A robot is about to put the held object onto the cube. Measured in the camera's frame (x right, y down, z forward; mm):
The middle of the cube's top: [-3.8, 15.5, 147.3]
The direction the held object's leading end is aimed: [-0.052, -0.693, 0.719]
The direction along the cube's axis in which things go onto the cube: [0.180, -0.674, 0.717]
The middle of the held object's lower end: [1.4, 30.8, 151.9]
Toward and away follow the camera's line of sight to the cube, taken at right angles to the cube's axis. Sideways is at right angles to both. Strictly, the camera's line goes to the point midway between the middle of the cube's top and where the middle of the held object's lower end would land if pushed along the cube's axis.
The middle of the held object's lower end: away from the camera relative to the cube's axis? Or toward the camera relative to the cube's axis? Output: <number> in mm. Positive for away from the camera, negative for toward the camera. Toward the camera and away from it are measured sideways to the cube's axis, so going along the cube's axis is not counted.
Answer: 13.2

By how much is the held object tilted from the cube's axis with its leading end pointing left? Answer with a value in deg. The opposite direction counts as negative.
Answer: 13

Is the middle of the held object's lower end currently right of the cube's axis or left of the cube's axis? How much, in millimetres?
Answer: 8.4 mm right
